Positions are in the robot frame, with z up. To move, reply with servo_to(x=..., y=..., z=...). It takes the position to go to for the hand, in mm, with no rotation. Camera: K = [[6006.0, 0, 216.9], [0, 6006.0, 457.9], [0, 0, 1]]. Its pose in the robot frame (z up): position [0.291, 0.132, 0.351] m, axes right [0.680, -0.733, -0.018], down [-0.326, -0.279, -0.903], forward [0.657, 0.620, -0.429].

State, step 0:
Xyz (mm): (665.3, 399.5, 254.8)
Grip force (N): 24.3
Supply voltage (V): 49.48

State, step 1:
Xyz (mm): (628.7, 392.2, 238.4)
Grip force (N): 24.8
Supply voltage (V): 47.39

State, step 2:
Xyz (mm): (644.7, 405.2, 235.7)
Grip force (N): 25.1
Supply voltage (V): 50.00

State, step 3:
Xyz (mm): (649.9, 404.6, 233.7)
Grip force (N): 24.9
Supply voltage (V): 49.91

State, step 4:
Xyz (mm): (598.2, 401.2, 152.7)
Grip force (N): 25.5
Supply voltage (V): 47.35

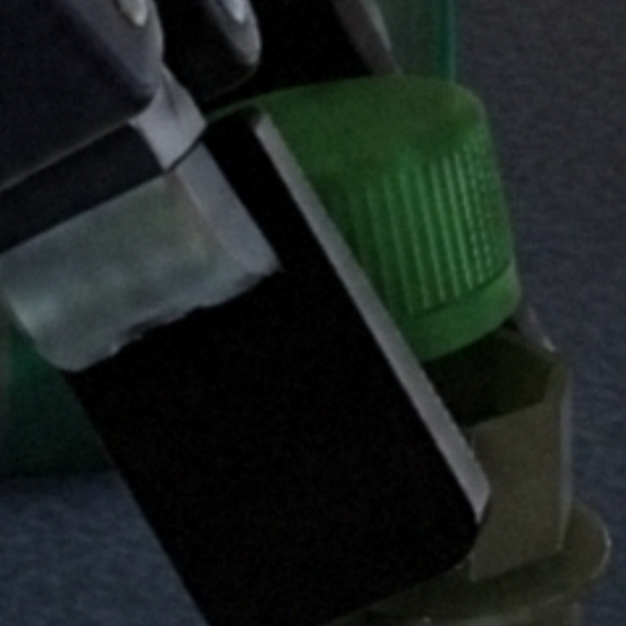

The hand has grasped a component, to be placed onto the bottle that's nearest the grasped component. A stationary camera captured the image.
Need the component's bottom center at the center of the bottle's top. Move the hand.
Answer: servo_to(x=601.1, y=395.1, z=149.3)
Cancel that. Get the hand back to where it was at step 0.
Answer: servo_to(x=665.3, y=399.5, z=254.8)
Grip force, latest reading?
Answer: 25.5 N
